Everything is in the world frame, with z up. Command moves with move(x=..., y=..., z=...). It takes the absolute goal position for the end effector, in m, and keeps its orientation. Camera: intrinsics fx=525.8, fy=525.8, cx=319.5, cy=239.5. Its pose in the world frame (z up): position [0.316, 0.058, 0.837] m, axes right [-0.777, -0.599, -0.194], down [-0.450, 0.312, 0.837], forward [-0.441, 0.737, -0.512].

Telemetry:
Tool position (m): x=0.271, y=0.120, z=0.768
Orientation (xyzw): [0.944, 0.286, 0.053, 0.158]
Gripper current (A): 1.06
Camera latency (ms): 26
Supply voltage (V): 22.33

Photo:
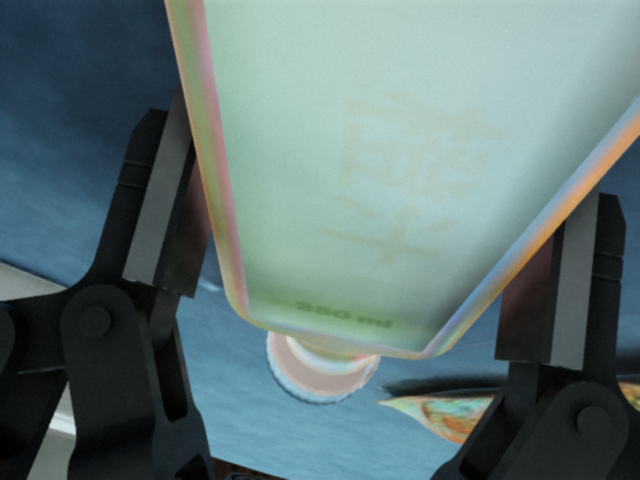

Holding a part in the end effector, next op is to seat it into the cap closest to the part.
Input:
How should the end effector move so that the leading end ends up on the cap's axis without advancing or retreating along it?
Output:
move(x=0.271, y=0.120, z=0.768)

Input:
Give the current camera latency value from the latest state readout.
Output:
26 ms
